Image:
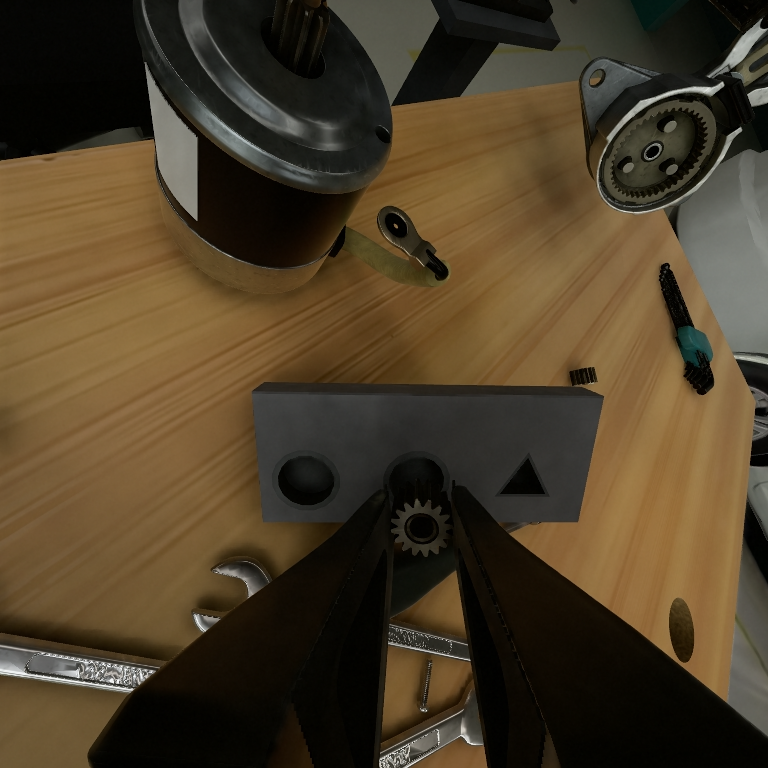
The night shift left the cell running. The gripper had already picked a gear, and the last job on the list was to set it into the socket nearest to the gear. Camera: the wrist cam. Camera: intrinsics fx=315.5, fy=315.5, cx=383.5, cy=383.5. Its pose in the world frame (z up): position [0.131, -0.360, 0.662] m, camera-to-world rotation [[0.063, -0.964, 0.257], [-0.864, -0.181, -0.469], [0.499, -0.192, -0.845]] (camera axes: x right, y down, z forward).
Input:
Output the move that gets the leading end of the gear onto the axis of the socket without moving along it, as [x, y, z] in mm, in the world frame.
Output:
[0.0, 0.0, 0.0]
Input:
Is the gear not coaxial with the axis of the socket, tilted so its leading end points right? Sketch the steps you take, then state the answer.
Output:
Leading end at (421, 504)
10 mm back along its center line: (421, 522)
If it were straight, that would be at (426, 525)
The difference has a component of 4.3 px left
At about 3.36 px/mm, that's 4.3 / 3.36 = 1.3 mm
Its tail end leans asin(1.3 / 10) = 7° that way, so its leading end points right
=> Yes
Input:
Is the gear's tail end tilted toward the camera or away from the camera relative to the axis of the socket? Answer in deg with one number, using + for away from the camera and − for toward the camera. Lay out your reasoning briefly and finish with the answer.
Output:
Leading end at (421, 504)
10 mm back along its center line: (421, 522)
If it were straight, that would be at (426, 525)
The difference has a component of 3.1 px toward the camera
At about 2.86 px/mm, that's 3.1 / 2.86 = 1.1 mm
Its tail end leans asin(1.1 / 10) = 6° that way, so its leading end points away from the camera
=> -6
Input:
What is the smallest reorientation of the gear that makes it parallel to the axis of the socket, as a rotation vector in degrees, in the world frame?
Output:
[8, -1, 6]
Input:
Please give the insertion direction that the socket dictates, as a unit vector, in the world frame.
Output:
[0.49, -0.38, -0.78]
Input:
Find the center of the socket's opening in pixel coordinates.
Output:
(416, 481)
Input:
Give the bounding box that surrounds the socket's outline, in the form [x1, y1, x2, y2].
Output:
[389, 456, 443, 505]
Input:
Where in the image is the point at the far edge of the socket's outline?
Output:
(421, 505)
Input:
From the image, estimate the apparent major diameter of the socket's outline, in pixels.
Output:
55
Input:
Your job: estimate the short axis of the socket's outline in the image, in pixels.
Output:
48
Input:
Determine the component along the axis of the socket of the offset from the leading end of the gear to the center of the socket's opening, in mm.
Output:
13.3
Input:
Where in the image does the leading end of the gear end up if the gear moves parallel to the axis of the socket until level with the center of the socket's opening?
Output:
(416, 481)
